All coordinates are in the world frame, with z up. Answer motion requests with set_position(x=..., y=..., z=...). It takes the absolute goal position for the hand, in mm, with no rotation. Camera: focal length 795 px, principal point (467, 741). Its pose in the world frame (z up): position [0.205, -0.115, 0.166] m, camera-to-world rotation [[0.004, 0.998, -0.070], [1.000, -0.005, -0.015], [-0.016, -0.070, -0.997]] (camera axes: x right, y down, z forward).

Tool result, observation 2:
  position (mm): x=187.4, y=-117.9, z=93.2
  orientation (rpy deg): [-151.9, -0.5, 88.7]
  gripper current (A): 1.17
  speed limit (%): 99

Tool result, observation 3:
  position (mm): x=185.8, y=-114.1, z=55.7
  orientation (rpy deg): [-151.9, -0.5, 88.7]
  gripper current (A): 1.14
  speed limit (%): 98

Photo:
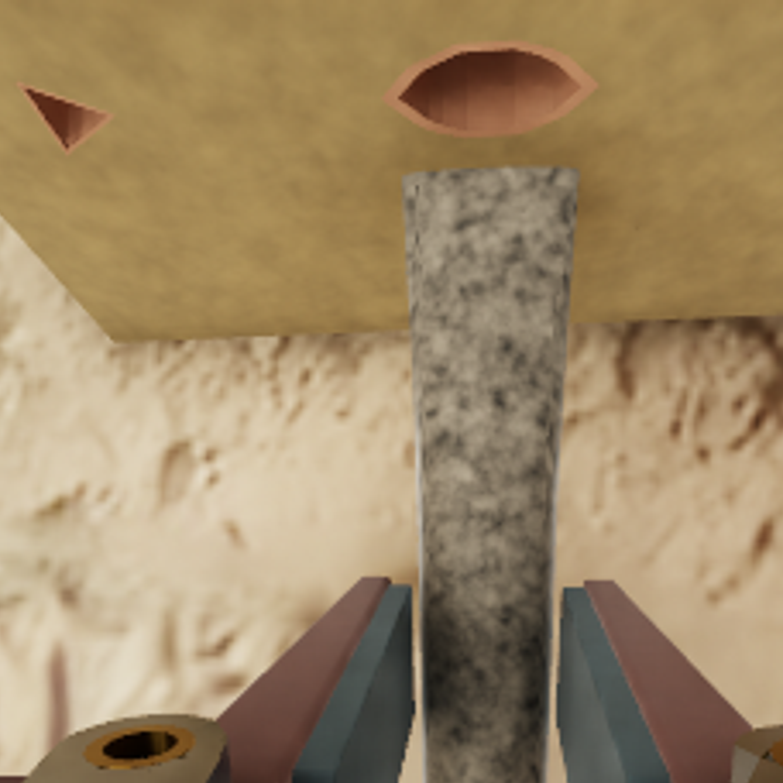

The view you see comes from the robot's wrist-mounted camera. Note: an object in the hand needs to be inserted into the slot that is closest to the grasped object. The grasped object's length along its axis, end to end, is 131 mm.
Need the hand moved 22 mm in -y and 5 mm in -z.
set_position(x=185.8, y=-136.1, z=50.7)

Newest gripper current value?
1.14 A
